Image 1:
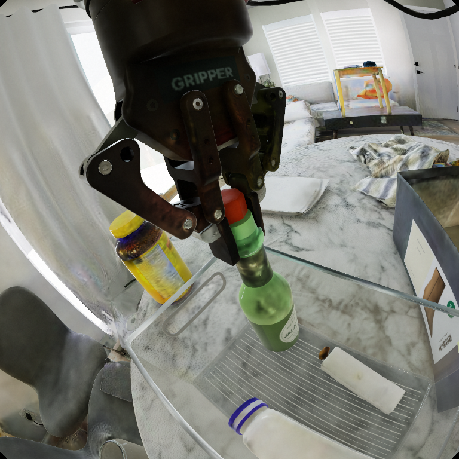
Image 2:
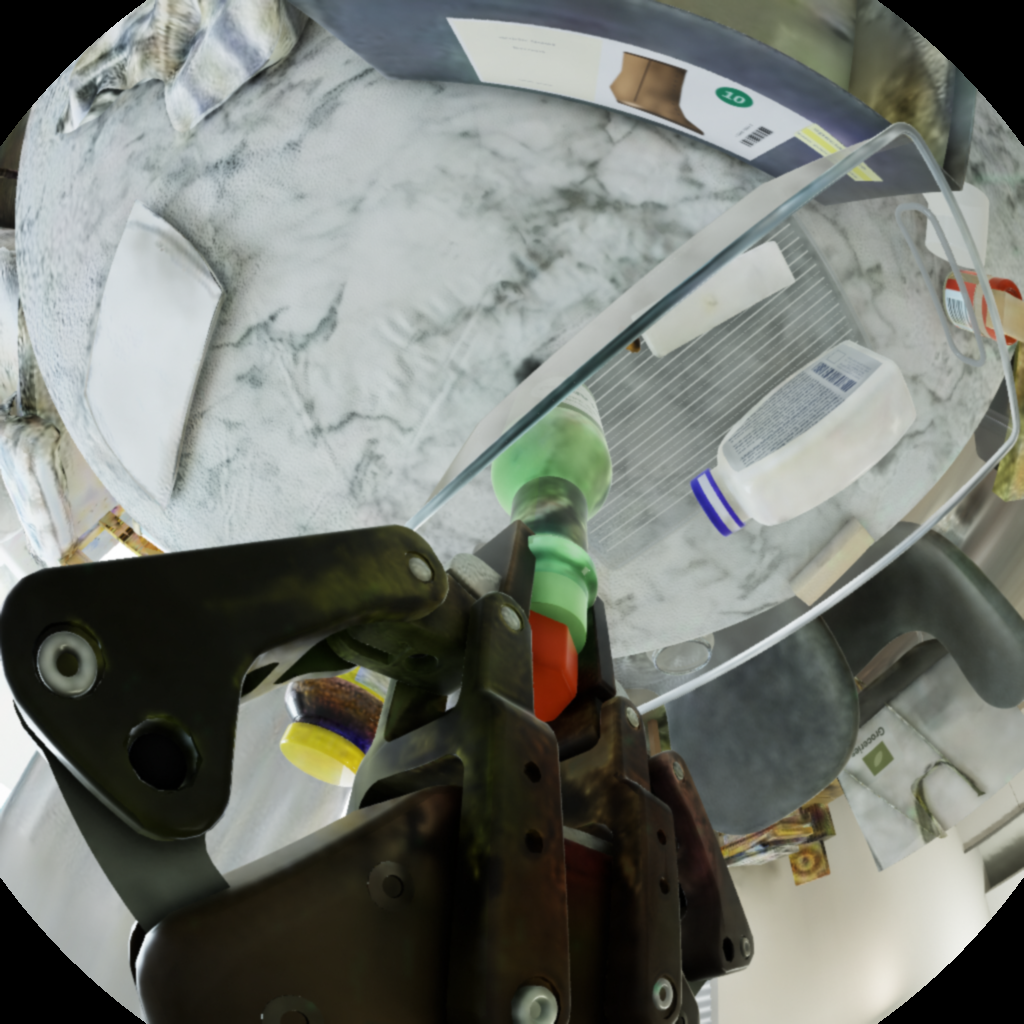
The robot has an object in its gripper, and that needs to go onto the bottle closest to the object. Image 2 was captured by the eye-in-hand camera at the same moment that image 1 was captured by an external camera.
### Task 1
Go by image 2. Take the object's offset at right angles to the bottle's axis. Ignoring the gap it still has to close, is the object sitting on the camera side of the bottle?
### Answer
No
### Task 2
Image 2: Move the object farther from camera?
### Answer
No
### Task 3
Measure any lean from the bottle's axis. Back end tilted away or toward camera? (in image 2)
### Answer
toward
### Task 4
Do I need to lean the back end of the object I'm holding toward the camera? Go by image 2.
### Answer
No.
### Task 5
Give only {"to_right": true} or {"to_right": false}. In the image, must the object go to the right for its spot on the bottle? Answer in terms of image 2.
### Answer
{"to_right": true}
